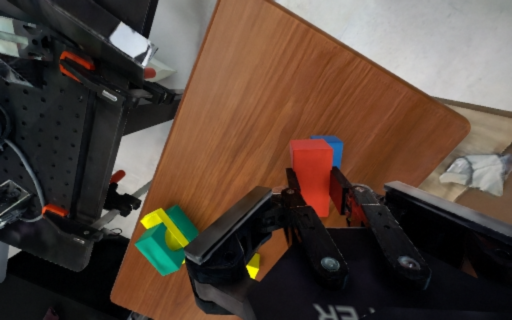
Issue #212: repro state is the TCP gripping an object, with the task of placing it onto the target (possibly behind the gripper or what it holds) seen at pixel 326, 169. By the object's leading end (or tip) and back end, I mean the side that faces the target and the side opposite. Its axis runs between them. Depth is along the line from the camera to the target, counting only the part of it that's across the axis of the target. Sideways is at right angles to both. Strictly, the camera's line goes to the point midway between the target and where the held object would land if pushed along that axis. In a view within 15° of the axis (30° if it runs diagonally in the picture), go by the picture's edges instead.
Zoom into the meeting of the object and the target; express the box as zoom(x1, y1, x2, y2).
zoom(220, 100, 360, 240)
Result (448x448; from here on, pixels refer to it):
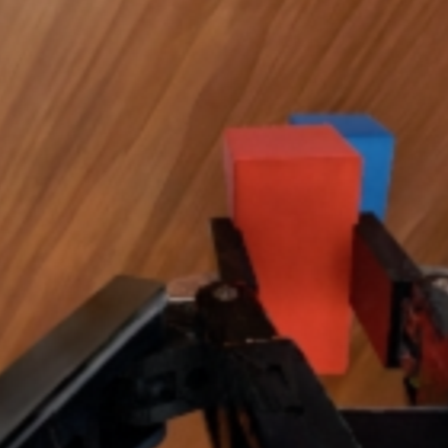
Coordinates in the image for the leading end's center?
[274, 226]
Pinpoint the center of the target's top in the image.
[341, 221]
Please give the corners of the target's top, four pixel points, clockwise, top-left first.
[304, 135], [396, 134], [375, 301], [290, 300]
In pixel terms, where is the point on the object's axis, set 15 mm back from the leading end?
[283, 248]
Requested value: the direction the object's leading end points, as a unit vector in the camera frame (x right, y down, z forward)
[0.06, -0.35, 0.93]
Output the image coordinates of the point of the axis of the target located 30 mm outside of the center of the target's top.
[367, 261]
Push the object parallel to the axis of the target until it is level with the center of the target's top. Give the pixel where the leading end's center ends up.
[259, 189]
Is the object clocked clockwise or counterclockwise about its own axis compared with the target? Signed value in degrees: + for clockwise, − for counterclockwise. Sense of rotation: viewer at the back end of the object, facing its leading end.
-2
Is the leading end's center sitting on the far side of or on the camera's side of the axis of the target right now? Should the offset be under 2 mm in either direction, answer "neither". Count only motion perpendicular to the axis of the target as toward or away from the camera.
Camera's side
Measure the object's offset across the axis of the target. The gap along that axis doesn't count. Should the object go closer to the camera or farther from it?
Farther
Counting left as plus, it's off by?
18 mm
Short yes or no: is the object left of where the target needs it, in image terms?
Yes
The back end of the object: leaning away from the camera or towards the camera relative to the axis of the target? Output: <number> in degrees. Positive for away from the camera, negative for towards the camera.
1
